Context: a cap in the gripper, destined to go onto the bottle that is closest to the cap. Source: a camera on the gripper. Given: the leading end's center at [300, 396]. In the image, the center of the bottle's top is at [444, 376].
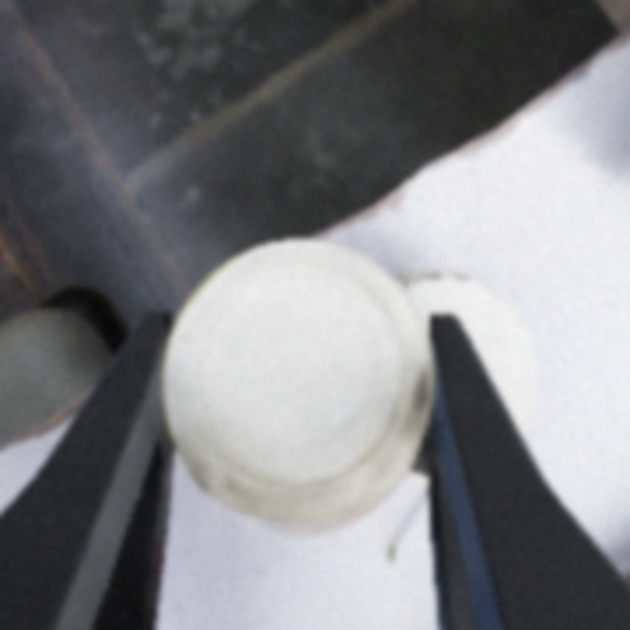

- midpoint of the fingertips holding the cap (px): [301, 342]
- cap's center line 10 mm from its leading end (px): [297, 379]
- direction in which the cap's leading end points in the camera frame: [0.03, 0.43, 0.90]
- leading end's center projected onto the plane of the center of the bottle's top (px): [301, 393]
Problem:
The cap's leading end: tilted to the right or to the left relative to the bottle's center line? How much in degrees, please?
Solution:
right, 1°
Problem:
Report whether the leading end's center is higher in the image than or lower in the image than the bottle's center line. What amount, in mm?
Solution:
lower, 2.1 mm
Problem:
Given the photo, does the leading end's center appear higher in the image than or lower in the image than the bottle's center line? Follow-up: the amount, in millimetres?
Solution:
lower, 2.1 mm
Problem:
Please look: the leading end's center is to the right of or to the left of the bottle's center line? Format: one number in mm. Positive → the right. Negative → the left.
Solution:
-18.2
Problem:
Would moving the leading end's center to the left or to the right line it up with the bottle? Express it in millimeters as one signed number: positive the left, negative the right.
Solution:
-18.2
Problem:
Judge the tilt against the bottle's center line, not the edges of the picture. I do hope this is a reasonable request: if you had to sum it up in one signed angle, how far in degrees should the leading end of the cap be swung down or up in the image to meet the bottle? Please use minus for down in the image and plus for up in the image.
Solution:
+15°
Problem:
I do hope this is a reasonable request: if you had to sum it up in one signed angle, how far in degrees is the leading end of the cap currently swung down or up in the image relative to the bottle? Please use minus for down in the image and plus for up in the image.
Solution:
-15°
